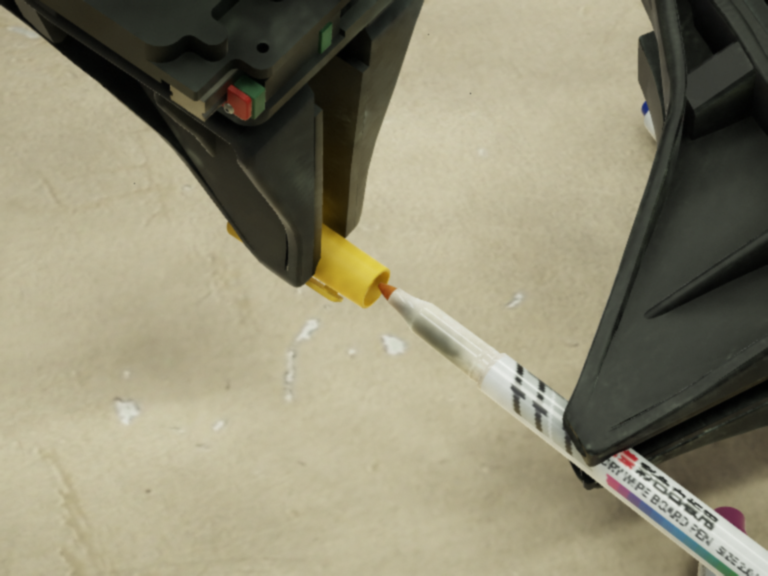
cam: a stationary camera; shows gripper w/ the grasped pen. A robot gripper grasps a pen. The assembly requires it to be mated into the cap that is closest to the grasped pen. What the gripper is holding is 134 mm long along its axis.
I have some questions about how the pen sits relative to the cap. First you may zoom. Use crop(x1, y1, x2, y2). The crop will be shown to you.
crop(330, 210, 490, 370)
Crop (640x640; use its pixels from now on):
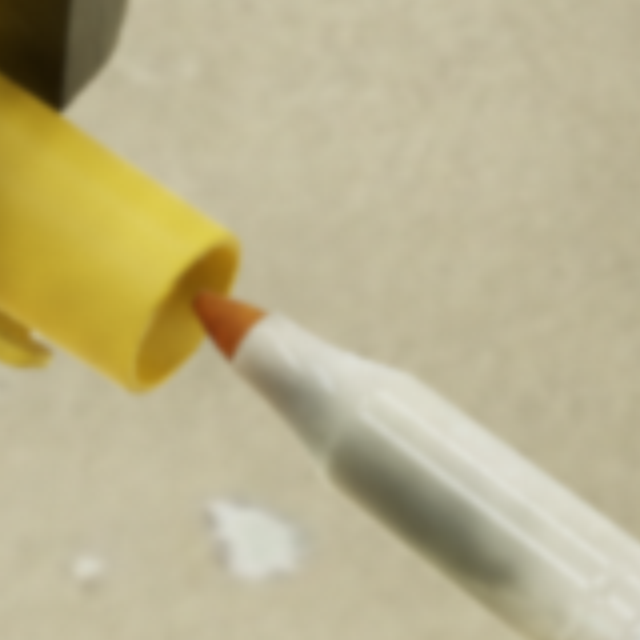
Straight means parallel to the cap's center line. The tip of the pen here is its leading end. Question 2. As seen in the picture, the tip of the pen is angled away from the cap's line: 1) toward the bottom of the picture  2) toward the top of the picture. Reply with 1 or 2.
2
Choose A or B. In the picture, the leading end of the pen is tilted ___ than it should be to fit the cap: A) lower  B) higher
B
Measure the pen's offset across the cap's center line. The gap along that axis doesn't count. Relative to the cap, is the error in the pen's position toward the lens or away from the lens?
Toward the lens
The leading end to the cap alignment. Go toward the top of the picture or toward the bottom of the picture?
Down
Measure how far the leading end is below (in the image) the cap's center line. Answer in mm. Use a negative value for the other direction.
-1.2
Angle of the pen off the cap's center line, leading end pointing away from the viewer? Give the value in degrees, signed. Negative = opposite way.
2
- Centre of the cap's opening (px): [185, 315]
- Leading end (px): [196, 297]
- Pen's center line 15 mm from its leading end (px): [394, 449]
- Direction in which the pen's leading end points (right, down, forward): [-0.74, -0.57, 0.35]
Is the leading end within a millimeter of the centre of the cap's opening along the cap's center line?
Yes
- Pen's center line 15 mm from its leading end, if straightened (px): [406, 437]
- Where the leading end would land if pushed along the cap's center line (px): [190, 293]
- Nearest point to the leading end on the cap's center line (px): [190, 319]
